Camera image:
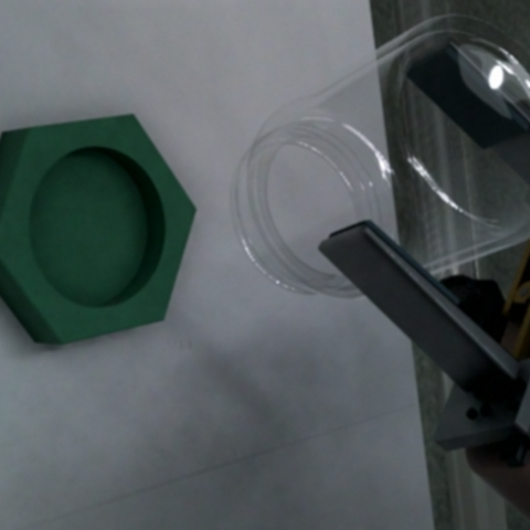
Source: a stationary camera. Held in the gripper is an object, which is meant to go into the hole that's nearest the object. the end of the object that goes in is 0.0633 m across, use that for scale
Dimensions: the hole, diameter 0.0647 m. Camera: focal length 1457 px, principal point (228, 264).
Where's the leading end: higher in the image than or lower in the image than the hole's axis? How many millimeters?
0.4 mm higher
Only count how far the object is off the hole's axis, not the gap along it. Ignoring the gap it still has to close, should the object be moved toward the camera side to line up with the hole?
Yes
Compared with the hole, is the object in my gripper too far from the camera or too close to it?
It's too far from the camera.
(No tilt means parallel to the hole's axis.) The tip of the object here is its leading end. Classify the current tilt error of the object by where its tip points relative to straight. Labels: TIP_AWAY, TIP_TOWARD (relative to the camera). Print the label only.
TIP_AWAY
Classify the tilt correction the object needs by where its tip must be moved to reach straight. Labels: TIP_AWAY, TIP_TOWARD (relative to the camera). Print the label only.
TIP_TOWARD
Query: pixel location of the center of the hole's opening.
(99, 227)
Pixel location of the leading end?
(297, 215)
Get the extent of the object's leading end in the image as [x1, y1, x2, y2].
[227, 136, 363, 295]
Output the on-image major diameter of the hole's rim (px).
161
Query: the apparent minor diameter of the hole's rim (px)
136
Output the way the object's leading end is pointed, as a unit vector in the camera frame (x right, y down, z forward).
[-0.54, 0.25, 0.80]
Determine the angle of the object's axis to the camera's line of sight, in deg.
40
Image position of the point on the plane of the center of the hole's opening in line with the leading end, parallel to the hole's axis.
(162, 222)
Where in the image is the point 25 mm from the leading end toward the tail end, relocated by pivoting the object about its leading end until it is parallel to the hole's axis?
(343, 212)
